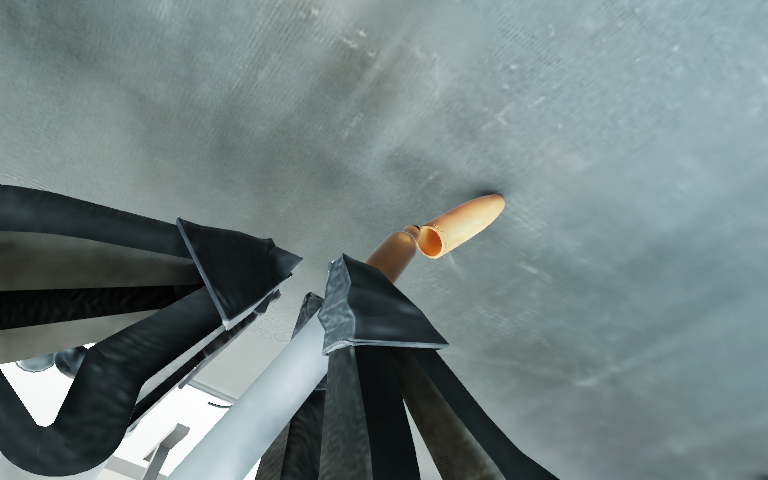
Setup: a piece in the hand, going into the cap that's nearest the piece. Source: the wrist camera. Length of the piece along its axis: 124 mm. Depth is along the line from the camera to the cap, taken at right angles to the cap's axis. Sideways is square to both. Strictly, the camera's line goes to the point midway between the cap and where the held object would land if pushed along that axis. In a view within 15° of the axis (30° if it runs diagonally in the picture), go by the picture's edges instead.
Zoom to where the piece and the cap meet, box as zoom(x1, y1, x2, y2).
zoom(350, 160, 470, 280)
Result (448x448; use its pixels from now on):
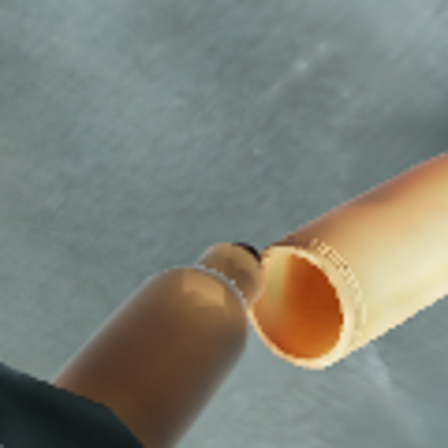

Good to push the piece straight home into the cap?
No. Swing the piece's back end 13° toward the top of the picture and 8° to the far side, pivoting on its leading end. Shift the piece 6.7 mm toward the bottom of the picture and 5.8 mm to the far side. Then slide it straight in.
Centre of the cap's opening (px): (295,306)
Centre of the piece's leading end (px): (251,250)
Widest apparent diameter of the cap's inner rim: 114 px
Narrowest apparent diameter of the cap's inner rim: 85 px
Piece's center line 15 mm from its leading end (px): (186,329)
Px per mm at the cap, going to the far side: 7.6
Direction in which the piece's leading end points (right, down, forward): [0.43, -0.47, 0.77]
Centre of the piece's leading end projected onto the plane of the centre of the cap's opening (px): (301,224)
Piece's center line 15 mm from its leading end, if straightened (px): (149,305)
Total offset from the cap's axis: 8.8 mm
